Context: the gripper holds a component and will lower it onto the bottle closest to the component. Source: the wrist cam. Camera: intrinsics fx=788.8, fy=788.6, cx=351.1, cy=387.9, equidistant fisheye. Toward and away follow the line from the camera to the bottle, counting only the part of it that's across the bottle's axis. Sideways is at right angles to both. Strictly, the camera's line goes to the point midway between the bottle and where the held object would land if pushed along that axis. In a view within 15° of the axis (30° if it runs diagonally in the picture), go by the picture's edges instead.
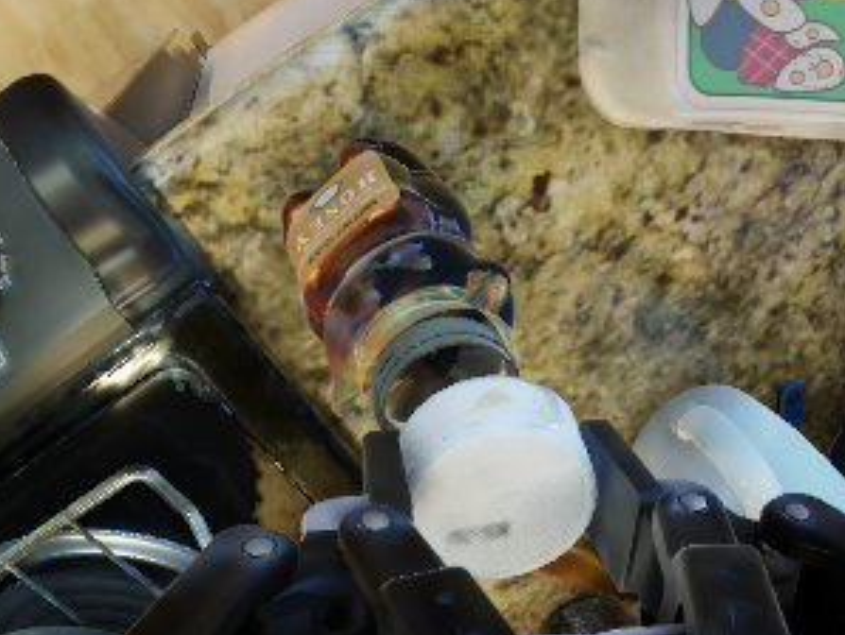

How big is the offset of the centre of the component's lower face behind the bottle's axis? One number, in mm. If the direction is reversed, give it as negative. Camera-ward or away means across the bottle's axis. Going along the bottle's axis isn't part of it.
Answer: 7.7

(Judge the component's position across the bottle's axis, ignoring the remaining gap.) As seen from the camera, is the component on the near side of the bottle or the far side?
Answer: far

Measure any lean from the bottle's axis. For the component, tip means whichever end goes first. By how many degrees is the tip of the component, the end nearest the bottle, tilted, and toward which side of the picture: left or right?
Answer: 7° to the right

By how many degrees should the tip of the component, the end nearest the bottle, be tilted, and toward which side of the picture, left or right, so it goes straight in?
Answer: 7° to the left

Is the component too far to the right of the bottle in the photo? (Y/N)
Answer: Y

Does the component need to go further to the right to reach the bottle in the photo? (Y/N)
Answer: N
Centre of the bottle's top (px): (453, 406)
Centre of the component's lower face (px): (487, 454)
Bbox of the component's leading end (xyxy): [394, 374, 578, 524]
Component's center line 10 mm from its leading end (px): (495, 483)
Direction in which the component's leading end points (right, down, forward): [-0.02, -0.54, 0.84]
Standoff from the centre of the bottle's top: 11.0 mm
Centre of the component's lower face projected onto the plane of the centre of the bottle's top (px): (474, 427)
